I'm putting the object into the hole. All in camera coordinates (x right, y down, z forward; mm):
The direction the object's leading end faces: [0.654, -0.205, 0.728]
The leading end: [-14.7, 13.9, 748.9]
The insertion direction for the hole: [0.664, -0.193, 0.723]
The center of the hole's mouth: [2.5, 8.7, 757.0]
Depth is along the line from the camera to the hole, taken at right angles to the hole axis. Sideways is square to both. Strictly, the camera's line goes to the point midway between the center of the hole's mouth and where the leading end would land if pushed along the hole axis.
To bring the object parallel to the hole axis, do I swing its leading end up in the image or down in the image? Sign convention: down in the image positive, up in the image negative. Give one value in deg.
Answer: 1
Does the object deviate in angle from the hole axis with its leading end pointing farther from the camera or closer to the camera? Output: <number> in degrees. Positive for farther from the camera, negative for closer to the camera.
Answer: 0
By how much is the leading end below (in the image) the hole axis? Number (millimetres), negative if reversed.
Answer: 0.0
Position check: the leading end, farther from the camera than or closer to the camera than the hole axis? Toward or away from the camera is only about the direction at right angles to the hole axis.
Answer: Farther
